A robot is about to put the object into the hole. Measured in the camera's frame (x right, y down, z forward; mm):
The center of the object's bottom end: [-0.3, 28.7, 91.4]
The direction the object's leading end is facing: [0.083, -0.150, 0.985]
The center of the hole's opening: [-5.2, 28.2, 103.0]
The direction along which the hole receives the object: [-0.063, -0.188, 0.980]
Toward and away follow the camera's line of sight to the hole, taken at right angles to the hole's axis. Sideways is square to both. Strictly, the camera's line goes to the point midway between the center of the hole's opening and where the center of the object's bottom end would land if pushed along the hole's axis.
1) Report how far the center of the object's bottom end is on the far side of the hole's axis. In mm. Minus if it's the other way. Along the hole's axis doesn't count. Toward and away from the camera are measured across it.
-1.4

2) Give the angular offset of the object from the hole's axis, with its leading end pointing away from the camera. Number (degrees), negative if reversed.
3

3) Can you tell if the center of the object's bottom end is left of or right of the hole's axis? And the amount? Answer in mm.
right, 4.2 mm

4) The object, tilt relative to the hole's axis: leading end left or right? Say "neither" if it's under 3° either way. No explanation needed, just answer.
right
